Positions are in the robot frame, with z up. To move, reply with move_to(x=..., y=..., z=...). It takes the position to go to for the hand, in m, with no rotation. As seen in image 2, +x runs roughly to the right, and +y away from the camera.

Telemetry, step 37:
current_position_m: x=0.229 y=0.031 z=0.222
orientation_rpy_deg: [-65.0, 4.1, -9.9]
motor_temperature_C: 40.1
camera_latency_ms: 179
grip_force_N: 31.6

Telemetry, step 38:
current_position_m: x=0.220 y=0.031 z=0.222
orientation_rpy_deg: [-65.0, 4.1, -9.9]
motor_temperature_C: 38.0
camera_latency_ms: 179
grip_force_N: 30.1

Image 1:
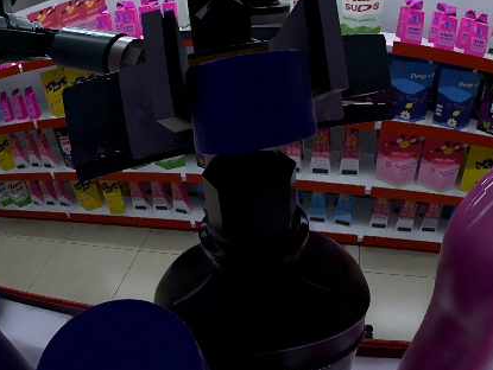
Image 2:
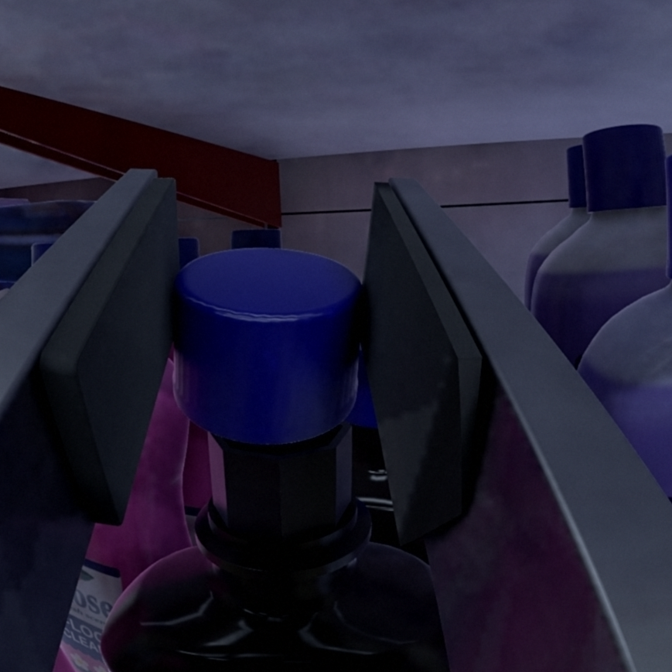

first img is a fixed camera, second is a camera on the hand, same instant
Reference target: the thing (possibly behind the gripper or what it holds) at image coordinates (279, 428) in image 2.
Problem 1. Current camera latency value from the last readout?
179 ms
